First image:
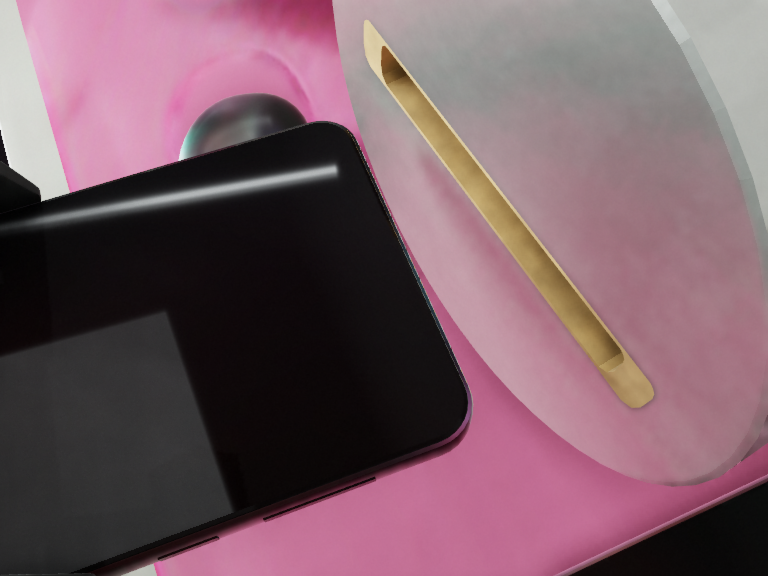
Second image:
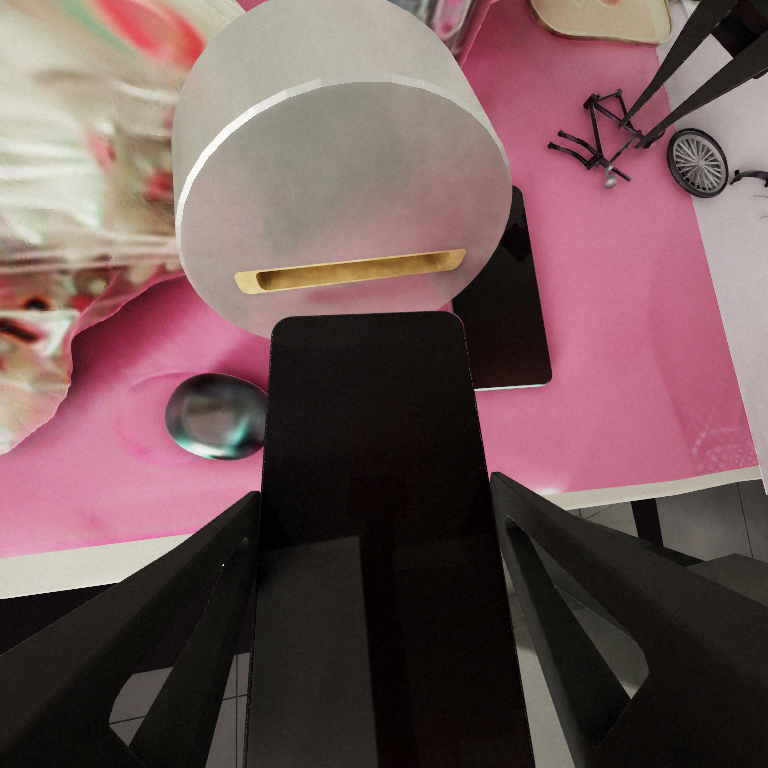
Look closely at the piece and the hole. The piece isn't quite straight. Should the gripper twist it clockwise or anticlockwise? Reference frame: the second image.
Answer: clockwise
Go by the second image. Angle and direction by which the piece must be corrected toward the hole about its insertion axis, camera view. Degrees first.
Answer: 6.6° clockwise
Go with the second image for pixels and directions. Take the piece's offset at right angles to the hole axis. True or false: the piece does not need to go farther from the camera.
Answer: True
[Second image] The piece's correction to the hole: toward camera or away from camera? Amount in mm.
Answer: Toward camera, 7 mm.
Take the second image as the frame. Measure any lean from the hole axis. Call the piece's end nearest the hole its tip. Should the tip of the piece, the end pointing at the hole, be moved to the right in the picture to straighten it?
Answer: No
